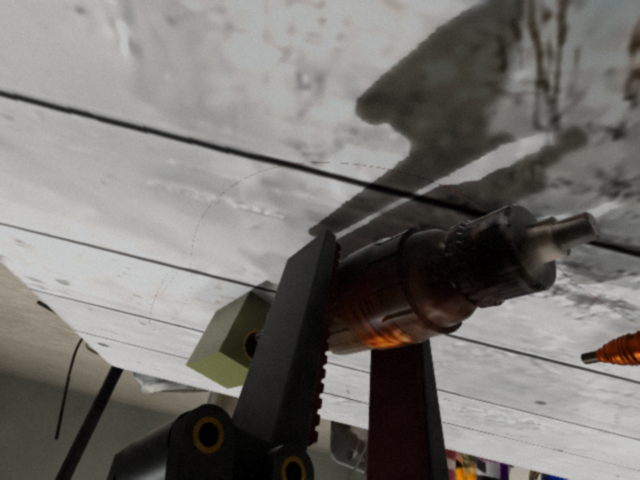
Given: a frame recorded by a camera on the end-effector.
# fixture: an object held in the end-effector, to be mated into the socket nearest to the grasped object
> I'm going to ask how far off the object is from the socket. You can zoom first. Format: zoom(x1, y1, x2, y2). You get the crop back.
zoom(200, 290, 300, 390)
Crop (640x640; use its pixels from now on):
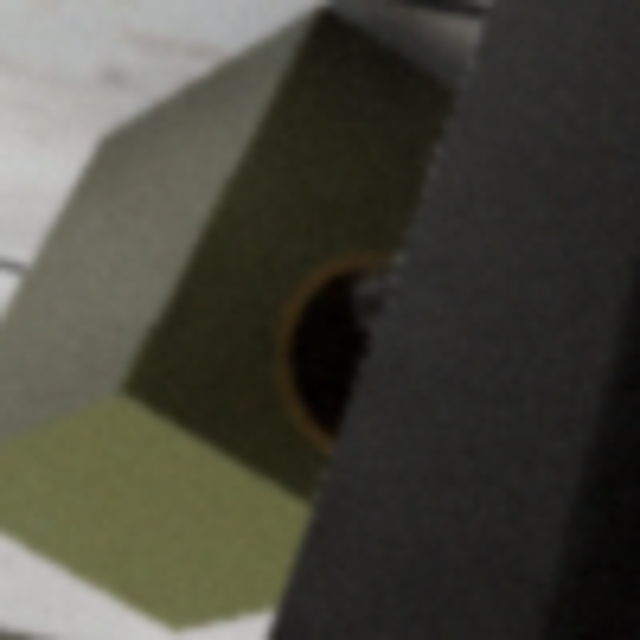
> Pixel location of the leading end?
[380, 302]
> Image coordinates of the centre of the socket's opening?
[372, 358]
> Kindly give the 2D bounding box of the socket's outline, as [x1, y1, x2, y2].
[290, 268, 451, 451]
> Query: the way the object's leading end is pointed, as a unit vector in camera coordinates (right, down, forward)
[-0.62, 0.34, 0.71]
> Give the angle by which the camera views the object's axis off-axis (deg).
32°
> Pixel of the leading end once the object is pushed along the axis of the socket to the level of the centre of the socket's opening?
[353, 313]
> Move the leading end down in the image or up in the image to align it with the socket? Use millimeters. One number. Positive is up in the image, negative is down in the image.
-3.8
